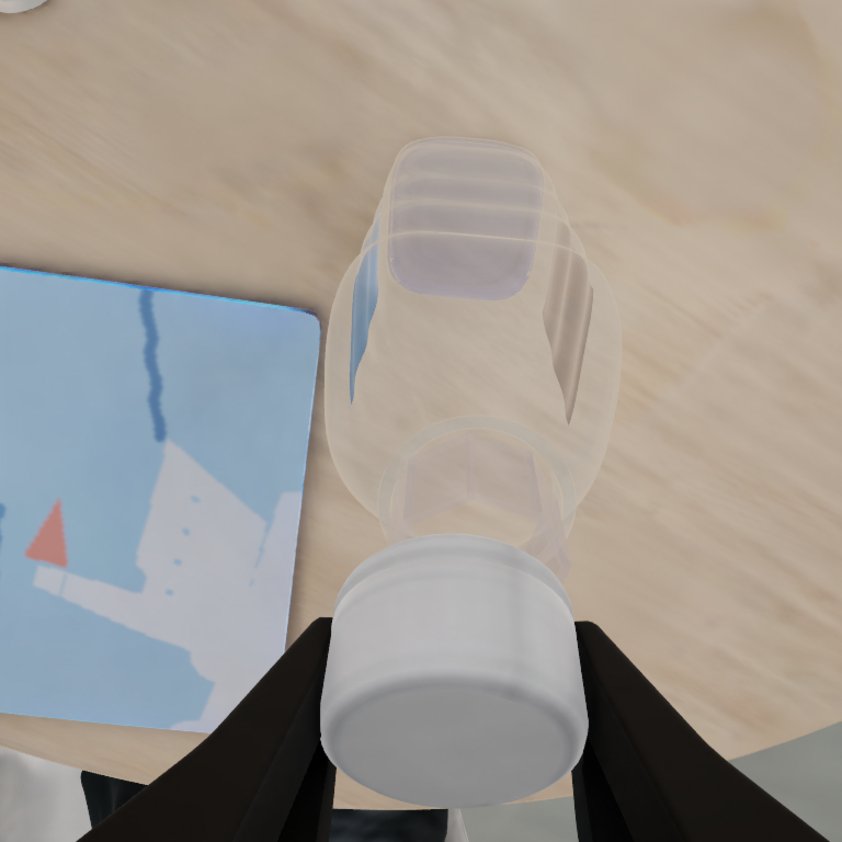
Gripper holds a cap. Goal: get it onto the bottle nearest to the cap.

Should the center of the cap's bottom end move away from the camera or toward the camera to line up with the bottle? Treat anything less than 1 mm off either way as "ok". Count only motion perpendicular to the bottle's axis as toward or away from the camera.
toward

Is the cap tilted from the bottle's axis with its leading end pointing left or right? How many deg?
right, 1 deg

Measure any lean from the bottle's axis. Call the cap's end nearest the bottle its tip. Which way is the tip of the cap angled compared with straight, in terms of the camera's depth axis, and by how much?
Toward the camera, 11°

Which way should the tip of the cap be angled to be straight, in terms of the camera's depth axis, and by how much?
Away from the camera, 11°

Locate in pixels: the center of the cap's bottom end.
(453, 604)

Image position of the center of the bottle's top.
(476, 570)

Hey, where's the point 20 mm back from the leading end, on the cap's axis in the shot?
(451, 738)

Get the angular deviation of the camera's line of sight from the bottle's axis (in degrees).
39 deg

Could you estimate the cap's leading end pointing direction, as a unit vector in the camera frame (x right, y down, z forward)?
[0.04, -0.63, 0.78]

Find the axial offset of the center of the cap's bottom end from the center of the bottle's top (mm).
5.4 mm

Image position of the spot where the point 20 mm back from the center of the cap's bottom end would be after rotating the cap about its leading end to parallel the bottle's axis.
(453, 719)

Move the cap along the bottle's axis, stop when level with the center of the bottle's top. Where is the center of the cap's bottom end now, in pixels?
(452, 578)

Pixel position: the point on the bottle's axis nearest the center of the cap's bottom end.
(477, 595)
